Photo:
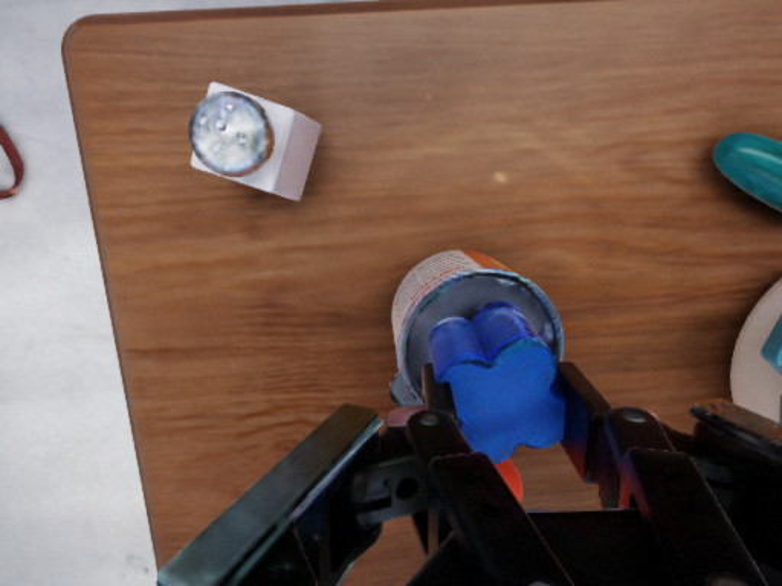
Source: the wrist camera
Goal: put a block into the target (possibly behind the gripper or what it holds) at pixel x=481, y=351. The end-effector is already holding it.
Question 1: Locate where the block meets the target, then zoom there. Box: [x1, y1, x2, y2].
[400, 250, 650, 500]
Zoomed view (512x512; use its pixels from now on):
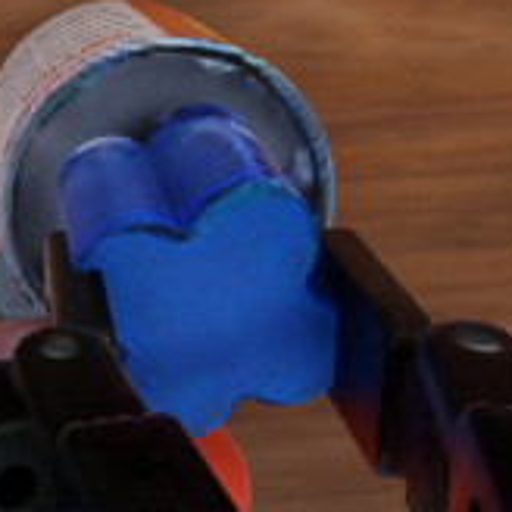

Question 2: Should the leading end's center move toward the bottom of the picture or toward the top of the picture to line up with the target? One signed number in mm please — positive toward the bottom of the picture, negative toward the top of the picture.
0.4

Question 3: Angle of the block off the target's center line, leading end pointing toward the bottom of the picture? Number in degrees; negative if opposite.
-3

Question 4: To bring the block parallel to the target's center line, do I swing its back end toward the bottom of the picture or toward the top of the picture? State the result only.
up

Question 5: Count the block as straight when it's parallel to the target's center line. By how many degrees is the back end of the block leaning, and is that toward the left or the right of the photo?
4°, toward the left.

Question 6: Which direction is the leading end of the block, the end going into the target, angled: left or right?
right

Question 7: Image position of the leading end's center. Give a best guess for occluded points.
(170, 211)

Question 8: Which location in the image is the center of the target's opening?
(165, 206)

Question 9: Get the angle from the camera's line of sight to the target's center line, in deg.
23°

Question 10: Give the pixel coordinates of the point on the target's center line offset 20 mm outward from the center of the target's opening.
(191, 245)

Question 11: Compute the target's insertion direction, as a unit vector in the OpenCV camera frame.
[-0.04, -0.21, 0.98]

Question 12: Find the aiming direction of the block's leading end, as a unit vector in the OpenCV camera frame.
[0.02, -0.27, 0.96]

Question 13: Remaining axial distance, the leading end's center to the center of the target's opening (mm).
4.1 mm

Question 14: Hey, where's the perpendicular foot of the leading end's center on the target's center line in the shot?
(170, 213)

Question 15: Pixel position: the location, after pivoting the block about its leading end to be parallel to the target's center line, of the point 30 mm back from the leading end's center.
(213, 276)

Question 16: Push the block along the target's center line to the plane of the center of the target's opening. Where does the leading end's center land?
(165, 204)
